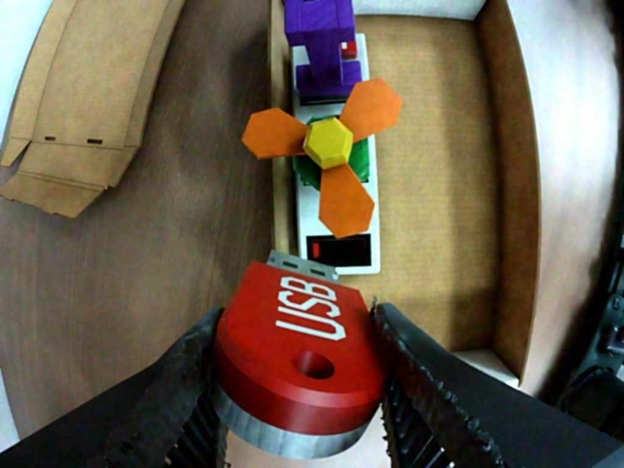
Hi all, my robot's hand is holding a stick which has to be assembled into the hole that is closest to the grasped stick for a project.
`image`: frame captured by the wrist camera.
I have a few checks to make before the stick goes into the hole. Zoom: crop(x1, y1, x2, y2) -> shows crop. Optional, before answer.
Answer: crop(140, 198, 410, 468)
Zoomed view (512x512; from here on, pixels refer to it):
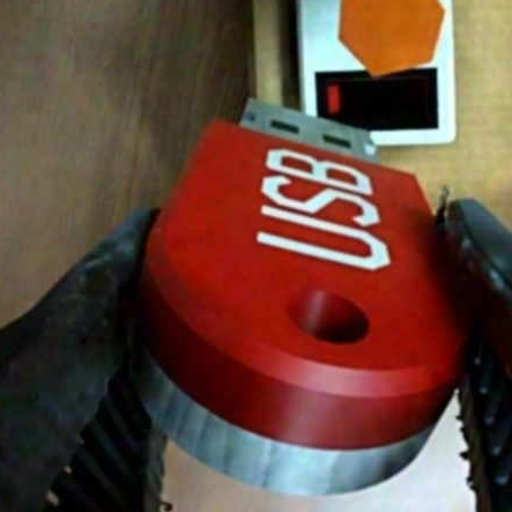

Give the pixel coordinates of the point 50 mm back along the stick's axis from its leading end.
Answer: (302, 217)

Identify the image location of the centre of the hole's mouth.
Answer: (376, 100)

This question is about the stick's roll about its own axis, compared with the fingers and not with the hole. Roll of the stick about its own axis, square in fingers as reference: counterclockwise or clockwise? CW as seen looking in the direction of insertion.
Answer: Clockwise

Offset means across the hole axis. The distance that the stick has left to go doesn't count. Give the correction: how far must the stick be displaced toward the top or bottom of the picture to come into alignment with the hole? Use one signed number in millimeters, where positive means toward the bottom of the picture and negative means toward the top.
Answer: -3.2 mm

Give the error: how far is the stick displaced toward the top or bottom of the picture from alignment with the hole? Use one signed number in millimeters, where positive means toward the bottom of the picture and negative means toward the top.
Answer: +3.2 mm

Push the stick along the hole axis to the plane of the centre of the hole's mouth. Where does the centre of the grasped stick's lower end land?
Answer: (324, 109)

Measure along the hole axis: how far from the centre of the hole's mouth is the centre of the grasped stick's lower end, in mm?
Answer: Can't tell exactly from nearly end-on: about 37 to 59 mm. A look from the side would settle it.

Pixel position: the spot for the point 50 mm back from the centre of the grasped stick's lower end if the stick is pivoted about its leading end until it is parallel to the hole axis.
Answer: (263, 184)

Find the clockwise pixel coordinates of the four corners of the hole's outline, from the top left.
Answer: (319, 76), (432, 72), (433, 124), (322, 127)

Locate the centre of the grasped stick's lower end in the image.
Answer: (303, 135)

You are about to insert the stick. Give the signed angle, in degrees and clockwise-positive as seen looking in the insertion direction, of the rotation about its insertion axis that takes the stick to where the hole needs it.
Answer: -20°

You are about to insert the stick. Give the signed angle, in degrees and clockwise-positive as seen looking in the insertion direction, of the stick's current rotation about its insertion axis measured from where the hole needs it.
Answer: +20°

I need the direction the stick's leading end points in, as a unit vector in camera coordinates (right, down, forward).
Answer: [-0.03, -0.21, 0.98]

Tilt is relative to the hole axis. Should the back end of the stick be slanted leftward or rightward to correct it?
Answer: It should be slanted leftward.

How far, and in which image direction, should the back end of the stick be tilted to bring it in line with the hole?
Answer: 8° to the left

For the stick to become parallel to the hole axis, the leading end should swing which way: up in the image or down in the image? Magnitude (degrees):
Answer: Down, 7°

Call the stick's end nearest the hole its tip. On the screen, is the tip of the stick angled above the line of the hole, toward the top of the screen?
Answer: Yes

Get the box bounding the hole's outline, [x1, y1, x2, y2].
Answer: [319, 72, 433, 127]

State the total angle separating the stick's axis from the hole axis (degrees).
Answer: 11°
